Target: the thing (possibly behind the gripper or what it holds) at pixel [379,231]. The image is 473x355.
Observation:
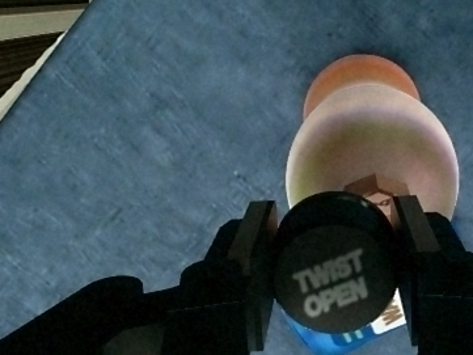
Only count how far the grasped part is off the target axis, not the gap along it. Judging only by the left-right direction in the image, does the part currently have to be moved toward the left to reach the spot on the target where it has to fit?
No
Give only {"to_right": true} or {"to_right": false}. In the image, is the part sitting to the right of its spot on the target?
{"to_right": false}
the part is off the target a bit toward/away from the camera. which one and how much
toward, 3.4 mm
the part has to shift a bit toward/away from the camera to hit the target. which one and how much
away, 3.4 mm
